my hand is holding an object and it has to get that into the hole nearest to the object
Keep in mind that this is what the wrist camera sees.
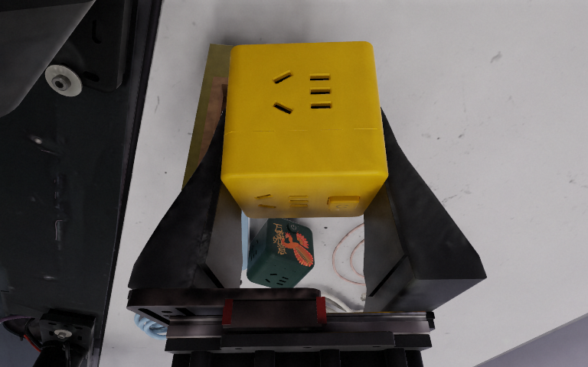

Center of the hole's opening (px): (266, 125)
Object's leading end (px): (303, 166)
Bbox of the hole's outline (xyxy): [208, 83, 317, 172]
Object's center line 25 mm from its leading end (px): (303, 145)
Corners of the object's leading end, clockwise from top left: (253, 121), (351, 119), (359, 217), (249, 219)
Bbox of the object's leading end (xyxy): [249, 119, 359, 219]
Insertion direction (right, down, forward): [-0.09, 0.44, 0.89]
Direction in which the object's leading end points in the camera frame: [0.03, 0.35, 0.94]
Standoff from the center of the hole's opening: 10.9 mm
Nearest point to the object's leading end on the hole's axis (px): (267, 114)
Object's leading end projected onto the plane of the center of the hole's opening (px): (301, 175)

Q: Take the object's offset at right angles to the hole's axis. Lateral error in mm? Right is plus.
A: 24.0 mm

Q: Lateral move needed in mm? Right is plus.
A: -24.0 mm

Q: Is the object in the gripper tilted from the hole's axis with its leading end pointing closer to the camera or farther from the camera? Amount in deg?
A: 6 degrees farther

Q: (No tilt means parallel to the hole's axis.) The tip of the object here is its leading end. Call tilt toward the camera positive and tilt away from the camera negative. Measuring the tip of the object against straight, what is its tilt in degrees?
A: -6°

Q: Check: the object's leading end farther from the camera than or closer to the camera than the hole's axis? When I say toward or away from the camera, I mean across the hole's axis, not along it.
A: Closer

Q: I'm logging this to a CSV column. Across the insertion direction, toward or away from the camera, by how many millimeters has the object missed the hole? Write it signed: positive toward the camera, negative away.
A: 31.6

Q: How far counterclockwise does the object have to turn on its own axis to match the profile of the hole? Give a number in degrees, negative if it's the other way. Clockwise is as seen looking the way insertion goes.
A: -2

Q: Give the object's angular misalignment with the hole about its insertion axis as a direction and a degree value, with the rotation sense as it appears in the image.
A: anticlockwise 2 deg

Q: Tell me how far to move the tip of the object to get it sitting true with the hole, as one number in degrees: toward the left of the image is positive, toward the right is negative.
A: 7°

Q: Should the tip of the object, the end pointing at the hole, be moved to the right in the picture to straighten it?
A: No
